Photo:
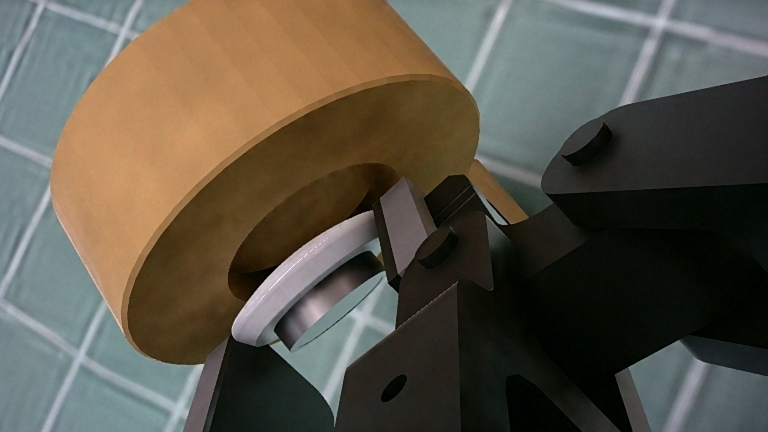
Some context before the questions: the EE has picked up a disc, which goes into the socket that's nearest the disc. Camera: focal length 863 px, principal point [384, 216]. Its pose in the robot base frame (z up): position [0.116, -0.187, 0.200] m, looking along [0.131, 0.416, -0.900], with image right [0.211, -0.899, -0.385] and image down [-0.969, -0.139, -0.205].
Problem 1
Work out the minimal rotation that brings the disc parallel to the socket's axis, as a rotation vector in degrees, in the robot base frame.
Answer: [-11, 9, 0]
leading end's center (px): [295, 258]
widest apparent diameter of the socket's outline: 204 px
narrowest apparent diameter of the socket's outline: 88 px
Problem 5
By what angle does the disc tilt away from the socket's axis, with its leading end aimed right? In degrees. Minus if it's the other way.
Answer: -4
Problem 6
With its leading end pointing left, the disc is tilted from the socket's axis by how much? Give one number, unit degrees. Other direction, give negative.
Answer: +4
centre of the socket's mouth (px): [317, 236]
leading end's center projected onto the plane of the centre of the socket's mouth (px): [291, 252]
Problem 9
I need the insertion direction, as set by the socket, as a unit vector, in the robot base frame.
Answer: [0.63, 0.78, 0.00]
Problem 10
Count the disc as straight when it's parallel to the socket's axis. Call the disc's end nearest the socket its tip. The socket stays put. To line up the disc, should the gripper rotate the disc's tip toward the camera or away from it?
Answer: Rotate the tip 14° away from the camera.
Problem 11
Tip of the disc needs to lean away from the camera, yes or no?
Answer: Yes
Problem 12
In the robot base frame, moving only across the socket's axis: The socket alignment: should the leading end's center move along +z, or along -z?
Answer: -z
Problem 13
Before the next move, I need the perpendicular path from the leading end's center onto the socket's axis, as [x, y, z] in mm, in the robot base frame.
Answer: [3.4, -2.8, -2.1]
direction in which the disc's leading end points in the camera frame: [-0.64, -0.75, 0.17]
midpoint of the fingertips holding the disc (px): [352, 323]
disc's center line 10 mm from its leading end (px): [336, 307]
